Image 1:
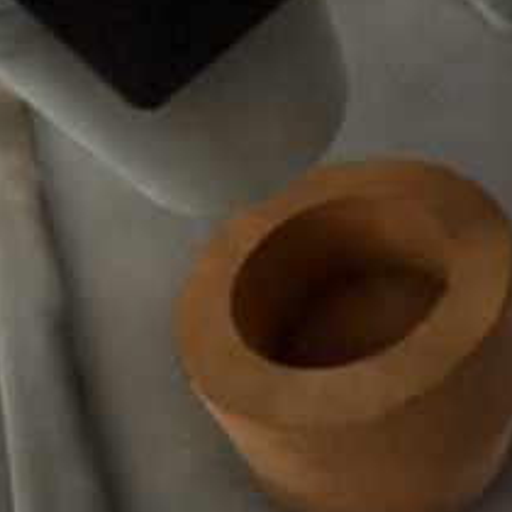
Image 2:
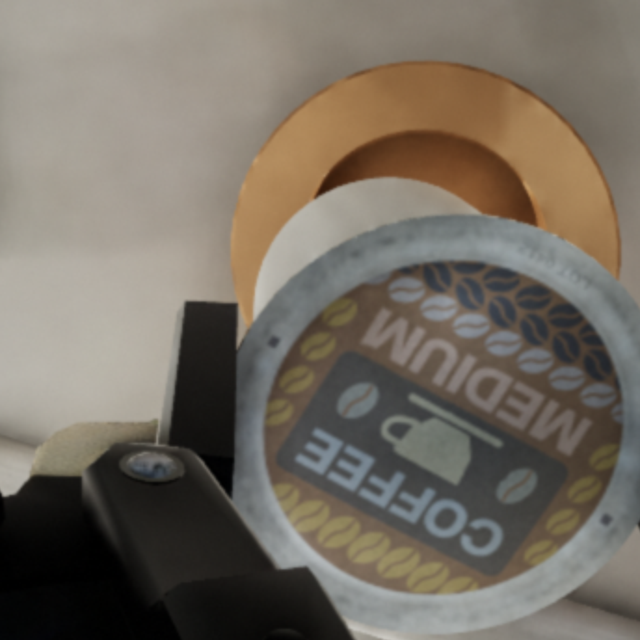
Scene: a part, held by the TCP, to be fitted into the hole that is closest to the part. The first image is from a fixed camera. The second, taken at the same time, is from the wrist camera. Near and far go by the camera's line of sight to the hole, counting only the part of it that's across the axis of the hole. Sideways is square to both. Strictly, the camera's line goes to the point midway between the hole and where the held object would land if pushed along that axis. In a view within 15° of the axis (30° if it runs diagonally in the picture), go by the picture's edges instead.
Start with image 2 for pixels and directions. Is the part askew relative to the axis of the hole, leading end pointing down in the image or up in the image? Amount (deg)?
up, 10 deg
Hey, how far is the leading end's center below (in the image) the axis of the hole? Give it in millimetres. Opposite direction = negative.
2.5
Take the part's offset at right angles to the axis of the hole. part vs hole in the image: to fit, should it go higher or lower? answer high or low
high
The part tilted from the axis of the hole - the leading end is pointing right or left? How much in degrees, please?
left, 10 deg
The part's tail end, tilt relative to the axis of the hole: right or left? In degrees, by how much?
right, 10 deg
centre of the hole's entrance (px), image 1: (338, 274)
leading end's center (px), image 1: (237, 113)
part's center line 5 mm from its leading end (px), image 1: (222, 92)
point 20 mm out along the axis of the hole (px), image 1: (302, 193)
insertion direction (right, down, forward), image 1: [0.23, 0.64, 0.73]
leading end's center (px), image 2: (382, 300)
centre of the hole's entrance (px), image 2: (421, 254)
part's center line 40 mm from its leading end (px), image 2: (437, 415)
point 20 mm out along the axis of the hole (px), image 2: (422, 270)
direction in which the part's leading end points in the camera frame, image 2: [-0.02, -0.26, 0.97]
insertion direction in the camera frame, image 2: [0.16, -0.08, 0.98]
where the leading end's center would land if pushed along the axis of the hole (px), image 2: (387, 268)
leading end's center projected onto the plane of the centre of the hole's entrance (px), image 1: (311, 267)
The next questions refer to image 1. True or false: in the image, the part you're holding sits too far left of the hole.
True
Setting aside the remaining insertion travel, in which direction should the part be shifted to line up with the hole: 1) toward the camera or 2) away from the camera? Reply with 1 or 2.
1
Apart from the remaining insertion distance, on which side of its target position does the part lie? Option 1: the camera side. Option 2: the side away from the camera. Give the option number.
2
